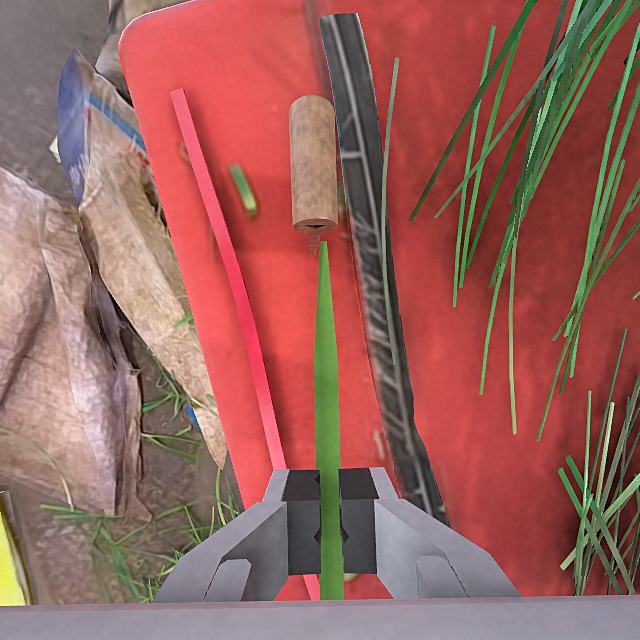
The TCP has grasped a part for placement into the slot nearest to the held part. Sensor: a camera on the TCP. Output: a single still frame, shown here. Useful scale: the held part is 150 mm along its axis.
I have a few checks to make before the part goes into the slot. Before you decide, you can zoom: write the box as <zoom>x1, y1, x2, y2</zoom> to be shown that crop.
<zoom>260, 160, 410, 310</zoom>
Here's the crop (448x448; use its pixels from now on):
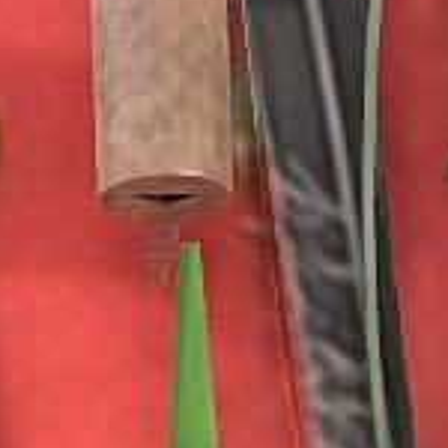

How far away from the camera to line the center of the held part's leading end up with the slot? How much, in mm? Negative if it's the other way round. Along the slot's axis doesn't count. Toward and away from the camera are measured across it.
+4

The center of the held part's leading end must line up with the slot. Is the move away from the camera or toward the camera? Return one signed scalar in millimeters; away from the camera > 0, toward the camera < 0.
+4

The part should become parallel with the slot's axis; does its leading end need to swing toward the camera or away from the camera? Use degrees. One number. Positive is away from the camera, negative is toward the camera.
-4.4

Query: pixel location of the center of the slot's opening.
(165, 199)

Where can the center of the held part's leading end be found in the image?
(188, 243)

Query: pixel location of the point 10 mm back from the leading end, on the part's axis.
(191, 335)

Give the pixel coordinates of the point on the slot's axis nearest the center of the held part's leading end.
(167, 254)

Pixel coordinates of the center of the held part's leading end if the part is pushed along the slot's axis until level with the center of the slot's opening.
(187, 186)

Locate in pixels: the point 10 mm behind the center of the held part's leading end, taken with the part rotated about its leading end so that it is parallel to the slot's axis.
(191, 336)
